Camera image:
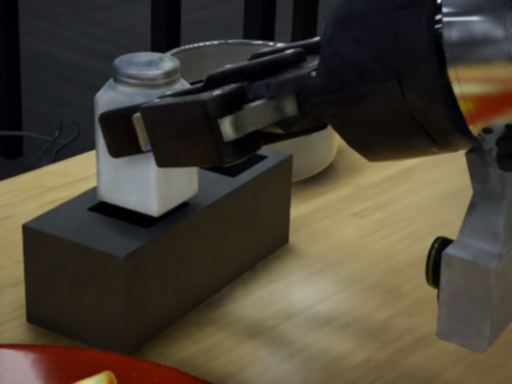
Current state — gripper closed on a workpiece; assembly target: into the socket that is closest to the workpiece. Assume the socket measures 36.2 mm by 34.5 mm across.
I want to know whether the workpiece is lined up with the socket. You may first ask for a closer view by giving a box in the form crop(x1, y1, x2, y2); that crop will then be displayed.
crop(30, 30, 320, 320)
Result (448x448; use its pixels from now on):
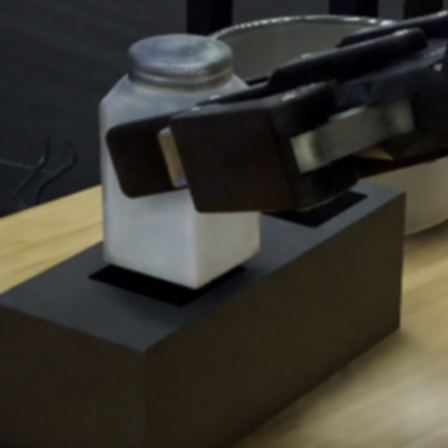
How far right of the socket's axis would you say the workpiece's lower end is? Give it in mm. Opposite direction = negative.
4.4
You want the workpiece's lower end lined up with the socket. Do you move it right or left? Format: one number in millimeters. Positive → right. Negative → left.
-4.4
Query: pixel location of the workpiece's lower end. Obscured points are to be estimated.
[182, 257]
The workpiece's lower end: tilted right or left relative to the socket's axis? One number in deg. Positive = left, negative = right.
-0.3
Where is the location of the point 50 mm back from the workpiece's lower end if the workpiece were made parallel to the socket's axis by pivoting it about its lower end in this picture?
[181, 103]
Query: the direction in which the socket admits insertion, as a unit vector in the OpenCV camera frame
[-0.03, 0.91, 0.41]
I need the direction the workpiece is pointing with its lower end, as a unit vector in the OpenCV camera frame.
[-0.03, 0.91, 0.41]
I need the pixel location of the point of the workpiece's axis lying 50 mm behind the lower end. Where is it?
[180, 103]
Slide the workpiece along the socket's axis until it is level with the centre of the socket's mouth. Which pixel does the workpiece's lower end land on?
[182, 270]
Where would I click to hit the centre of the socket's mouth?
[167, 272]
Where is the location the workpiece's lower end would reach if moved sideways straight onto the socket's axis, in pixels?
[167, 259]
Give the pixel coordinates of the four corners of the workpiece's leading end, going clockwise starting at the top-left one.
[101, 261], [168, 226], [261, 252], [196, 290]
